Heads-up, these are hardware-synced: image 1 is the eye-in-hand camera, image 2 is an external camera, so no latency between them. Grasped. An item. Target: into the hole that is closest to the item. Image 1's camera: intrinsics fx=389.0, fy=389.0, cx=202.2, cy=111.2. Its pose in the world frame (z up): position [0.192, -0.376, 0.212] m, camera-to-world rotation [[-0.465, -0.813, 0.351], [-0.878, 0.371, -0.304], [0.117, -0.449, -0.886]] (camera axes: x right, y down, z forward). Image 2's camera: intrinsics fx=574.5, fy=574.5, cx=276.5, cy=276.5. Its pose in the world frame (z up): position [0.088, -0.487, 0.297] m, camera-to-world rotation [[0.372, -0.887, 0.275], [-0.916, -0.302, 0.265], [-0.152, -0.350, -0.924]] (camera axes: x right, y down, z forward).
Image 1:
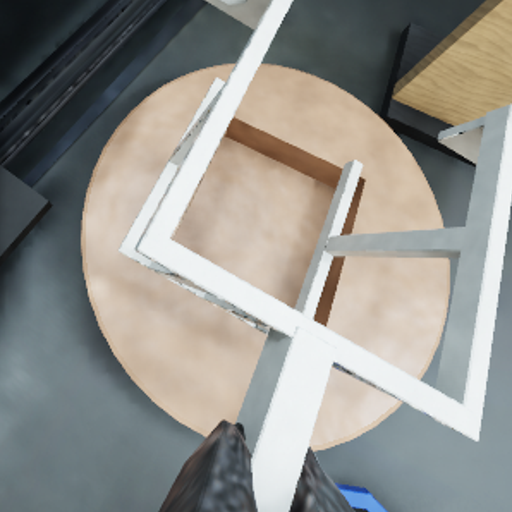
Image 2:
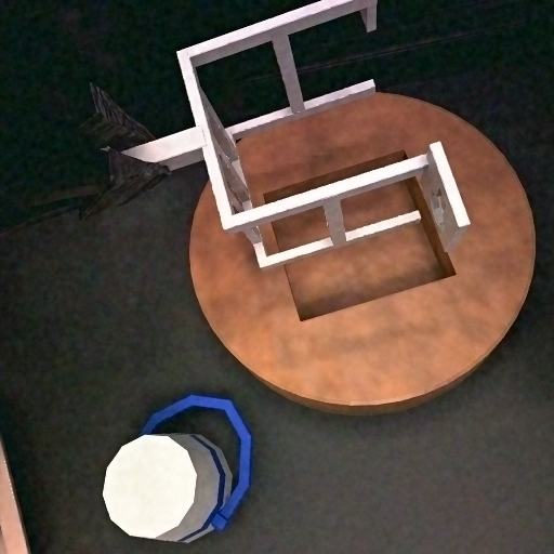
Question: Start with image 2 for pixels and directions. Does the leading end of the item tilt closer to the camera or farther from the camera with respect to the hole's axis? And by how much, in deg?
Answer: Farther, 10 degrees

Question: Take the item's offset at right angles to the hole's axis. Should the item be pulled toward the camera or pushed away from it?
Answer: pulled

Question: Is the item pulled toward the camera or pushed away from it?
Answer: pushed

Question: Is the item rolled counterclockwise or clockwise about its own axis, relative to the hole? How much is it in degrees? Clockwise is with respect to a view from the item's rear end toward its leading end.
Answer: Clockwise, 1 degree

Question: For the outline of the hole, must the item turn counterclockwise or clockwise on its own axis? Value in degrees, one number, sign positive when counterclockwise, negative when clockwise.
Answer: +1

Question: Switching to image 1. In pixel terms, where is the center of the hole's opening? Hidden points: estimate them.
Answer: (271, 216)

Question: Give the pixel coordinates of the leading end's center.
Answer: (248, 204)

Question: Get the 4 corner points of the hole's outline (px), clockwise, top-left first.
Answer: (232, 116), (366, 179), (322, 343), (161, 259)

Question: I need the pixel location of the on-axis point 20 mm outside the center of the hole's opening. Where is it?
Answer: (285, 206)

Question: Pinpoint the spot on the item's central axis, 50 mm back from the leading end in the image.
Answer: (317, 183)

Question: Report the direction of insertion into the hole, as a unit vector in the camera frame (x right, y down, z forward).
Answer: [-0.12, 0.45, 0.89]

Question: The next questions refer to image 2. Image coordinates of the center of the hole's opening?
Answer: (354, 232)

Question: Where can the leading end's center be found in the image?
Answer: (318, 177)

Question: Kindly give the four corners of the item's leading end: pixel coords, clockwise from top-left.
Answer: (224, 135), (372, 86), (420, 222), (262, 271)

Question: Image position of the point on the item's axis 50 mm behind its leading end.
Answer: (306, 130)

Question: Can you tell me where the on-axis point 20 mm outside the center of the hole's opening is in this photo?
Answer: (353, 213)

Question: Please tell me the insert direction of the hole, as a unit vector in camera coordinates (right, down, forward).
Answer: [0.15, 0.35, 0.92]

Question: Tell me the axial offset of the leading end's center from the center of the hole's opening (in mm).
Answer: 34.1 mm

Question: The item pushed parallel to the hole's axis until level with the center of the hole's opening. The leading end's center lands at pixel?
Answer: (324, 211)

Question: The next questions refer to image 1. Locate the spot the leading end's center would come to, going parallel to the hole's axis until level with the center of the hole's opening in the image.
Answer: (231, 222)

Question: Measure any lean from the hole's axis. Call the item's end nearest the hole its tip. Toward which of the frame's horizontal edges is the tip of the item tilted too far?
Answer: Toward the top edge

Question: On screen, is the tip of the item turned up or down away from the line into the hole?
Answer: up

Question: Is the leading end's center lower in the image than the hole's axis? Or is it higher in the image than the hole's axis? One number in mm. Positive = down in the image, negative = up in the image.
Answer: +3.2

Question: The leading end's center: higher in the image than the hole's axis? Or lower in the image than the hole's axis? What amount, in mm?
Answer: Lower, 3.2 mm

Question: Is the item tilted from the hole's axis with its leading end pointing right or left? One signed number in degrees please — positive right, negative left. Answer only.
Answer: -8

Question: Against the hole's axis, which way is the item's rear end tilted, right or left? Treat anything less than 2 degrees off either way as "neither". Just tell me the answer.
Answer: Right
